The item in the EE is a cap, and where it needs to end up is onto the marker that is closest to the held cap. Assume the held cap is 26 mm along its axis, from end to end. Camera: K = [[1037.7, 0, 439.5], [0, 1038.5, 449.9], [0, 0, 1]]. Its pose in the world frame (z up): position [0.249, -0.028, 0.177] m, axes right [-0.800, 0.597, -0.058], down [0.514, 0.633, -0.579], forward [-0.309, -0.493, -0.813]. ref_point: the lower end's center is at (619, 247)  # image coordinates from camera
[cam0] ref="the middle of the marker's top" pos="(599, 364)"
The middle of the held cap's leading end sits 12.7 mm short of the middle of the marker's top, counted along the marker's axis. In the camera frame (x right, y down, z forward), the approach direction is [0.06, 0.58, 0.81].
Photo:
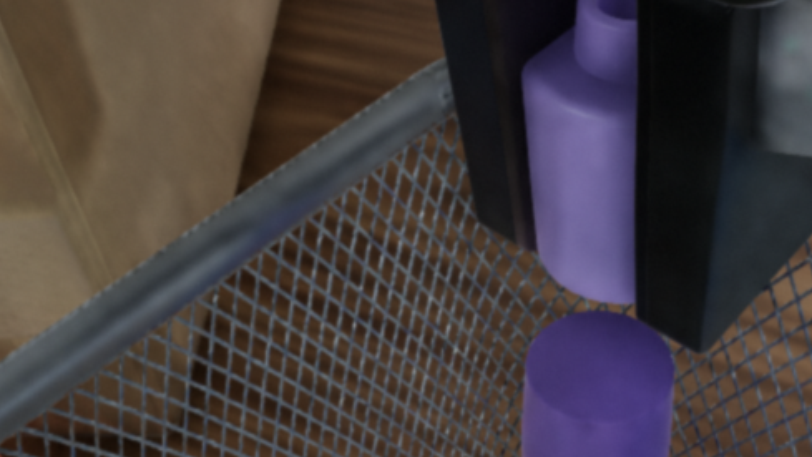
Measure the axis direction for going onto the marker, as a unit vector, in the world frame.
[0.00, 0.00, -1.00]

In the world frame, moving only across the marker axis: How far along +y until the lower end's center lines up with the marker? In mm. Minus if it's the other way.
2

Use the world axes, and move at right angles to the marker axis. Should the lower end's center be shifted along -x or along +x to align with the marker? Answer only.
+x

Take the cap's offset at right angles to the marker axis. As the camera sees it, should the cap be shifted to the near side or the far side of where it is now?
the near side

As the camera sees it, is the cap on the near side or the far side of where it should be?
the far side

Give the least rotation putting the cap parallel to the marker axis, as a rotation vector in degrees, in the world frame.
[-1, -1, 0]

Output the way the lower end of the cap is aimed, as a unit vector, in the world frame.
[-0.02, 0.02, -1.00]
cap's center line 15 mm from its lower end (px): (629, 117)
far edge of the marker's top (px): (605, 308)
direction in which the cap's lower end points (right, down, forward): [0.08, 0.58, 0.81]
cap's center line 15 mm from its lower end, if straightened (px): (633, 117)
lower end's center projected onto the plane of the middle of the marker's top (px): (609, 335)
